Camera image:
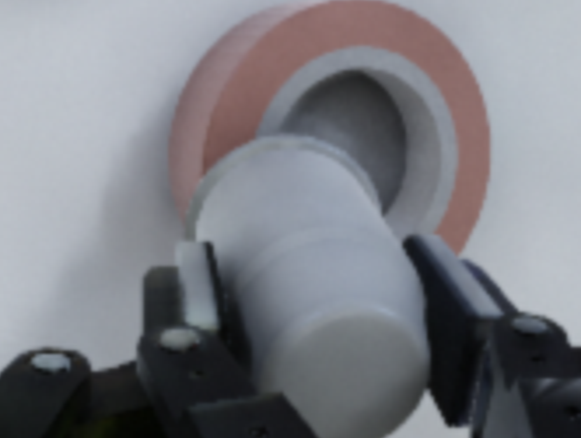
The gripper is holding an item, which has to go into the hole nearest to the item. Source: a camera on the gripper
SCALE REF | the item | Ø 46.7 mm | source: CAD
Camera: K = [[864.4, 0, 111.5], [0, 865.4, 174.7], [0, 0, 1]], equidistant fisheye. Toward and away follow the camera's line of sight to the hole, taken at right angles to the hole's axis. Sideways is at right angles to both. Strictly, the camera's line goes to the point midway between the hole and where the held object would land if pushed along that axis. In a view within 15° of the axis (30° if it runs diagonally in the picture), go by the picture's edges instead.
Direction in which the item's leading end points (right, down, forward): [0.03, -0.29, 0.96]
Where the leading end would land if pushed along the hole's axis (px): [268, 221]
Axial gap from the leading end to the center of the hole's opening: 8.8 mm
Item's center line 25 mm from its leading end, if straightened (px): [330, 255]
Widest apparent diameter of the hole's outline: 198 px
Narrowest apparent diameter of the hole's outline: 168 px
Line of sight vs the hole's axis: 31°
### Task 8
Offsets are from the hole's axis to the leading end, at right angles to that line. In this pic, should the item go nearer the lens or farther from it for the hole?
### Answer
Farther
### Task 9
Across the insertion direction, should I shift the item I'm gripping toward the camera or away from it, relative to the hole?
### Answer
I should shift it away from the camera.
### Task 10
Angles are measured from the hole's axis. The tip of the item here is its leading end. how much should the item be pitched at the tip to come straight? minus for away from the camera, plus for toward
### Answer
+11°
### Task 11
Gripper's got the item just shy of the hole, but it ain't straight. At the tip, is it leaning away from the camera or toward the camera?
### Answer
Away
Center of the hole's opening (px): [360, 167]
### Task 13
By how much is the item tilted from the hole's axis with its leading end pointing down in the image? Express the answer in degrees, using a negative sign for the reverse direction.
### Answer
-12
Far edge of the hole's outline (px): [433, 200]
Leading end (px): [282, 229]
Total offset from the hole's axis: 27.9 mm
